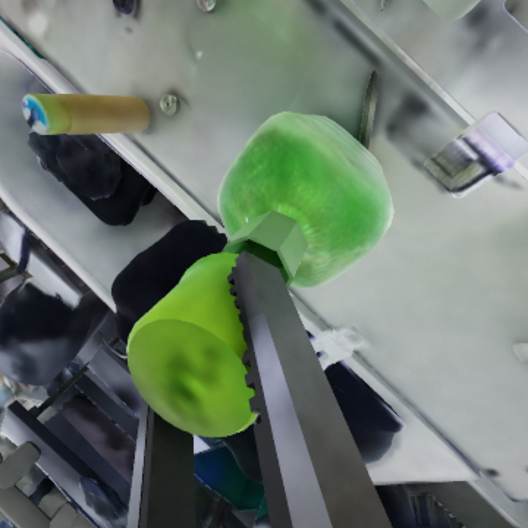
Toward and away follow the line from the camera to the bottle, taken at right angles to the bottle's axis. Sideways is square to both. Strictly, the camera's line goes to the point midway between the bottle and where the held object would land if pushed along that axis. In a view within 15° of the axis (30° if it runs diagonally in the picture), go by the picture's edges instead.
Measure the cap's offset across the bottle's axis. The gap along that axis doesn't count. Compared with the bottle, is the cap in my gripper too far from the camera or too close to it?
It's too far from the camera.
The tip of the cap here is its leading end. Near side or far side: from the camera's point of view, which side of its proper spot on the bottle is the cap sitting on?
Far side
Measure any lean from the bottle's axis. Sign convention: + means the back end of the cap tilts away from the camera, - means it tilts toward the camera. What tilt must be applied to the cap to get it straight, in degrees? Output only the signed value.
+9
